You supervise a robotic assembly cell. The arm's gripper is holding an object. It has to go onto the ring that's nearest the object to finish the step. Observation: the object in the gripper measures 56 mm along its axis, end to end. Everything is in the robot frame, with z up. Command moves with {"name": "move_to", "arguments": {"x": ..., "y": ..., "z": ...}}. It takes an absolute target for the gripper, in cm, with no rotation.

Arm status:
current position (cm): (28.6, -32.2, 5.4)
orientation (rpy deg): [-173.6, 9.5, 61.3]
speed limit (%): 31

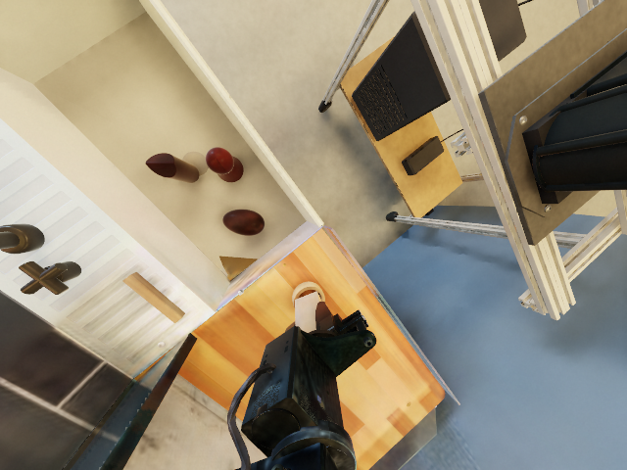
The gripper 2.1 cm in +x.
{"name": "move_to", "arguments": {"x": 30.7, "y": -32.2, "z": 5.4}}
